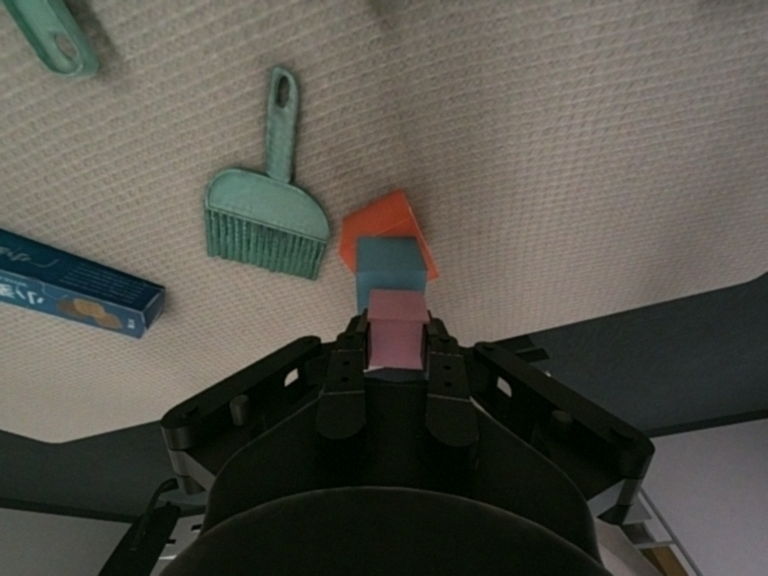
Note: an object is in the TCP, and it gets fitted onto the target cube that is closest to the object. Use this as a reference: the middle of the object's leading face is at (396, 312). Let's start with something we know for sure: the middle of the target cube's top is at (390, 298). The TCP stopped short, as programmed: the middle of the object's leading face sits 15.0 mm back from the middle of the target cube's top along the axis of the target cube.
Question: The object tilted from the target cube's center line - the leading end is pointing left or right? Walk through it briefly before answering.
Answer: Leading end at (396, 312)
30 mm back along its center line: (395, 339)
If it were straight, that would be at (401, 348)
The difference has a component of 4.7 px left
At about 1.68 px/mm, that's 4.7 / 1.68 = 2.8 mm
Its back end leans asin(2.8 / 30) = 5° that way, so its leading end points right
Answer: right
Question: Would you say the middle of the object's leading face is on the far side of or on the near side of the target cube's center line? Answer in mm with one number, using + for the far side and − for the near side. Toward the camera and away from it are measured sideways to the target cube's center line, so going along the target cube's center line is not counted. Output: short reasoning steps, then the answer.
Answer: Leading end at (396, 312), target cube at (390, 298)
Gap along the axis ≈ 15.0 mm
Pushed straight on, it lands at (394, 297)
Its miss has a component of 0.2 px to the near side
Scale that way ≈ 0.99 px/mm
Offset = 0.2 / 0.99 = 0.2 mm
Answer: -0.2
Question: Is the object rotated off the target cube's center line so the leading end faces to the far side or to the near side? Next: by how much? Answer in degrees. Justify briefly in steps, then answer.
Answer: If it were straight, the object would be seen about 46° from end-on
It's seen about 32° from end-on
Its back end leans 46 - 32 = 14° to the near side, so its leading end points to the far side
Answer: far side, 14°
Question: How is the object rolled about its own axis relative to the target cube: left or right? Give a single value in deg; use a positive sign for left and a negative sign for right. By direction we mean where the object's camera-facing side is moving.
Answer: 1
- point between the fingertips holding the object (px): (396, 327)
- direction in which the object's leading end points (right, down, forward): [0.06, -0.44, 0.90]
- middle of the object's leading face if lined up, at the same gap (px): (392, 313)
